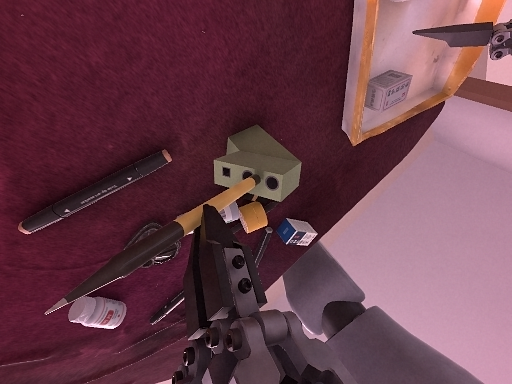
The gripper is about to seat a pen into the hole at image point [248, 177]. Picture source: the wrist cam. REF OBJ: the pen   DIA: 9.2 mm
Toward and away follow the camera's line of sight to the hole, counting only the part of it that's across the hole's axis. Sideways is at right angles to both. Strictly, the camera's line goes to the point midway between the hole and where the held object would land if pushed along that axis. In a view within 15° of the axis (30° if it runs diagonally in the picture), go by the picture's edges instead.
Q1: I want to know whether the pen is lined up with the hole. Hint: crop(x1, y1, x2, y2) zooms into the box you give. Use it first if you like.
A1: crop(220, 140, 320, 240)
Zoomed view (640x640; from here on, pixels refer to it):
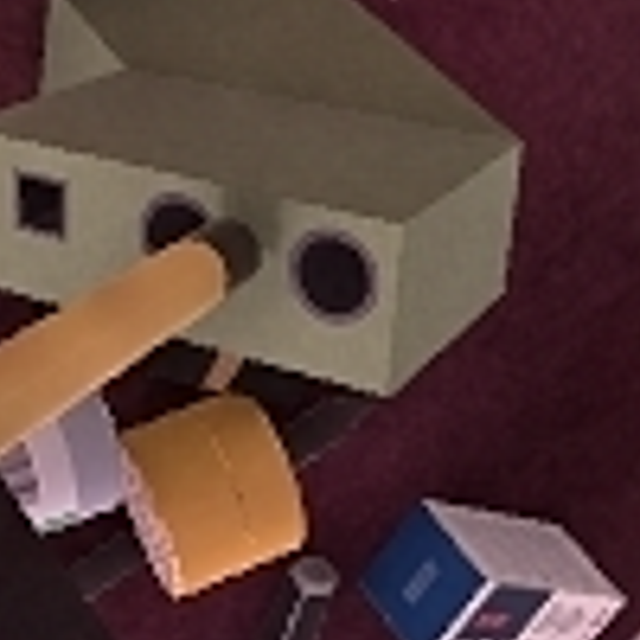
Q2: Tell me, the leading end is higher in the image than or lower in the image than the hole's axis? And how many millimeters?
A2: lower, 4.7 mm
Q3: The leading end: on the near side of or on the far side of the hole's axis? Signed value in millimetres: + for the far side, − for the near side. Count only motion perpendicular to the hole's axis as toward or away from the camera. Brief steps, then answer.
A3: Leading end at [232, 250], hole at [179, 239]
Gap along the axis ≈ 0.6 mm
Pushed straight in, it lands at [234, 249]
Its miss has a component of 43.2 px to the near side
Scale that way ≈ 6.08 px/mm
Offset = 43.2 / 6.08 = 7.1 mm
So: -7.1
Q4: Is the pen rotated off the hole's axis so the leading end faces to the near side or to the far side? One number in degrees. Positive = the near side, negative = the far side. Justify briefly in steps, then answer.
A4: If it were straight, the pen would be seen about 35° from end-on
It's seen about 29° from end-on
Its tail end leans 35 - 29 = 6° to the near side, so its leading end points to the far side
So: -6
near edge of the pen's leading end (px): [259, 235]
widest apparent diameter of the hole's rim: 77 px
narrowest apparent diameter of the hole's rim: 62 px
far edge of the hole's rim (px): [152, 254]
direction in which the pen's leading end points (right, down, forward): [0.41, -0.31, 0.86]
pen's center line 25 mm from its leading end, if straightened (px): [126, 312]
